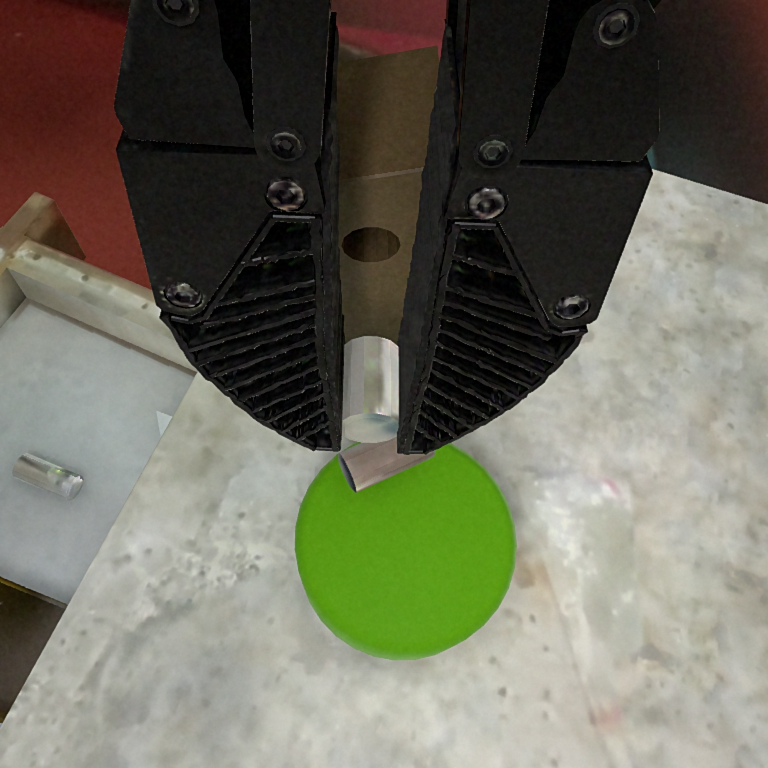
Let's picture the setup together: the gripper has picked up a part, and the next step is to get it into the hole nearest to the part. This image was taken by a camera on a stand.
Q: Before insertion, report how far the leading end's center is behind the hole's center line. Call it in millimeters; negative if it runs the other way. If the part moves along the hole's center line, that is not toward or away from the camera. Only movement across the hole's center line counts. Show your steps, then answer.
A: Leading end at (370,351), hole at (371,245)
Gap along the axis ≈ 26.4 mm
Pushed straight in, it lands at (368,251)
Its miss has a component of 6.4 px away from the viewer
Scale that way ≈ 2.59 px/mm
Offset = 6.4 / 2.59 = 2.5 mm
Answer: 2.5
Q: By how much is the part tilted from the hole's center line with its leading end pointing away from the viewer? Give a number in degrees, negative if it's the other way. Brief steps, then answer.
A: If it were straight, the part would be seen about 62° from end-on
It's seen about 56° from end-on
Its back end leans 62 - 56 = 6° toward the viewer, so its leading end points away from the viewer
Answer: 6
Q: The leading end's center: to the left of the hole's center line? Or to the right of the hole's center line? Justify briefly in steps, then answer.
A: Leading end at (370,351), hole at (371,245)
Gap along the axis ≈ 26.4 mm
Pushed straight in, it lands at (368,251)
Its miss has a component of 3.2 px to the left
Scale that way ≈ 4.31 px/mm
Offset = 3.2 / 4.31 = 0.7 mm
Answer: left
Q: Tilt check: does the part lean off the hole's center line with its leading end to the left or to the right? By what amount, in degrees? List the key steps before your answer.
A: Leading end at (370,351)
10 mm back along its center line: (370,391)
If it were straight, that would be at (371,393)
The difference has a component of 1.2 px to the left
At about 4.75 px/mm, that's 1.2 / 4.75 = 0.3 mm
Its back end leans asin(0.3 / 10) = 2° that way, so its leading end points to the right
Answer: right, 2 deg
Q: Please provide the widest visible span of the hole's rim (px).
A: 59 px
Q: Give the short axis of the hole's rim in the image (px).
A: 35 px
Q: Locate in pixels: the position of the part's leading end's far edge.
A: (370,368)
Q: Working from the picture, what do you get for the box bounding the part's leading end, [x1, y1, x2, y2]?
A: [340, 334, 400, 367]
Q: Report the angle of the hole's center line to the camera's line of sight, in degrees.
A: 54 deg
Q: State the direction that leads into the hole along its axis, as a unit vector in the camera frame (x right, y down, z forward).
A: [-0.03, -0.91, 0.42]
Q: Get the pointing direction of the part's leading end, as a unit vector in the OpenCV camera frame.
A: [0.00, -0.85, 0.53]
